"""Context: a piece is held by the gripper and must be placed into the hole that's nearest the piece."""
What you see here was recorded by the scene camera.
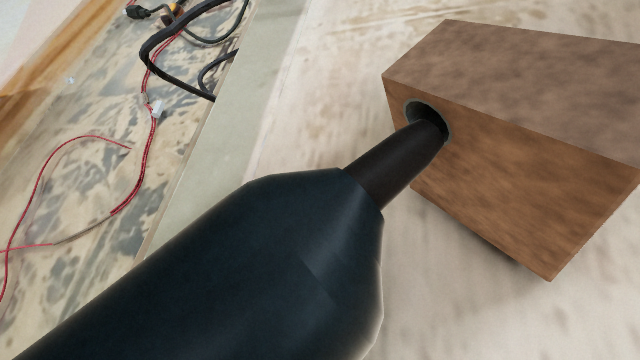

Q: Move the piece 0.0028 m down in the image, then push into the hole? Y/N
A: No. That move goes the wrong way. Tilt the piece's tail end 3 degrees down in the image and 4 degrees away from the camera, pivoting on its leading end. Shift the piece 0.0028 m up in the image. Then guide it straight in.

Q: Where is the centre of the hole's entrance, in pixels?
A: (425, 123)

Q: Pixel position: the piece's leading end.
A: (428, 134)

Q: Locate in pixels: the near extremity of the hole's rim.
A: (437, 112)

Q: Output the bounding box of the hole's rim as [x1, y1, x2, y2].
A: [405, 101, 449, 143]

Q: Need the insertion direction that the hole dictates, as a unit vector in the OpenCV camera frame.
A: [0.74, -0.66, 0.11]

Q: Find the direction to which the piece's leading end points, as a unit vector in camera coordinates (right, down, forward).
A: [0.78, -0.61, 0.16]

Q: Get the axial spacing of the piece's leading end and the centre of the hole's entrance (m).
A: 0.0021 m

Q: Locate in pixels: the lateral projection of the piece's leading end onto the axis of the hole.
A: (420, 127)

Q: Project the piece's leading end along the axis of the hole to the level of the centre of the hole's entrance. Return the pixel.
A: (434, 129)

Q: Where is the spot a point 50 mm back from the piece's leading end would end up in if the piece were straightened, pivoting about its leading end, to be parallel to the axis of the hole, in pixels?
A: (291, 261)
